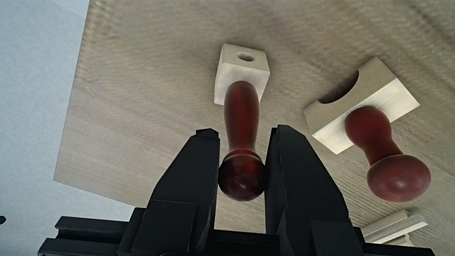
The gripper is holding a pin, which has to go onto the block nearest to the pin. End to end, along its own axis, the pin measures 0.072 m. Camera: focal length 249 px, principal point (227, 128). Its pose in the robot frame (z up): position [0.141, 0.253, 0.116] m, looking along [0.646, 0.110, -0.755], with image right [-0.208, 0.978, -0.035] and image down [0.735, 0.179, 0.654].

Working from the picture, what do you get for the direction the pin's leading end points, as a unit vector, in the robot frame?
[0.07, 0.02, -1.00]
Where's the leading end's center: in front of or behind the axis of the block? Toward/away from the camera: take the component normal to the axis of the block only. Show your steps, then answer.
Leading end at (241, 94), block at (240, 89)
Gap along the axis ≈ 8.3 mm
Pushed straight on, it lands at (241, 86)
Its miss has a component of 3.0 px toward the viewer
Scale that way ≈ 1.42 px/mm
Offset = 3.0 / 1.42 = 2.1 mm
Final answer: In front
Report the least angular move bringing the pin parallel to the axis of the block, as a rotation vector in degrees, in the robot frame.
[-1, 4, 0]
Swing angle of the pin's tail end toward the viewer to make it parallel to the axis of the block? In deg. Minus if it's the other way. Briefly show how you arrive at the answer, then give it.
If it were straight, the pin would be seen about 33° from end-on
It's seen about 29° from end-on
Its tail end leans 33 - 29 = 4° toward the viewer, so its leading end points away from the viewer
Final answer: -4
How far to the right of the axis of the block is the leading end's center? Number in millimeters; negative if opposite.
+0.3
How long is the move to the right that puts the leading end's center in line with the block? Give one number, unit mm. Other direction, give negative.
-0.3
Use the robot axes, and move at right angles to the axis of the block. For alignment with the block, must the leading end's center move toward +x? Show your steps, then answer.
Move to the right ≈ -0.3 mm, along [-0.25, 0.97, 0.00]
Move away from the viewer ≈ 2.1 mm, along [0.97, 0.25, 0.00]
x: -0.3 × -0.25 + 2.1 × 0.97 = 2.1 mm
Final answer: Yes
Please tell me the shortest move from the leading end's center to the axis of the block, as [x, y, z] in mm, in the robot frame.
[2.1, 0.3, 0.0]
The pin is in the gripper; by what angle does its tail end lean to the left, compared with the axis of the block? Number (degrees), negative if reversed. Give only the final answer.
0
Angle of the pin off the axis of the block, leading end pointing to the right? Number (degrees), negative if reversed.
0
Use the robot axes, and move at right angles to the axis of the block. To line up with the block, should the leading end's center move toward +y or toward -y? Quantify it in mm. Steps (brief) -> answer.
Move to the right ≈ -0.3 mm, along [-0.25, 0.97, 0.00]
Move away from the viewer ≈ 2.1 mm, along [0.97, 0.25, 0.00]
y: -0.3 × 0.97 + 2.1 × 0.25 = 0.2 mm
Final answer: 0.2 mm +y
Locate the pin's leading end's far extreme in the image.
(241, 107)
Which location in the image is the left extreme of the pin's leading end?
(225, 94)
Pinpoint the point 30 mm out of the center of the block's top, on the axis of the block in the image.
(241, 120)
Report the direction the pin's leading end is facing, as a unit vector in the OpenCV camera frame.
[0.04, -0.60, 0.80]
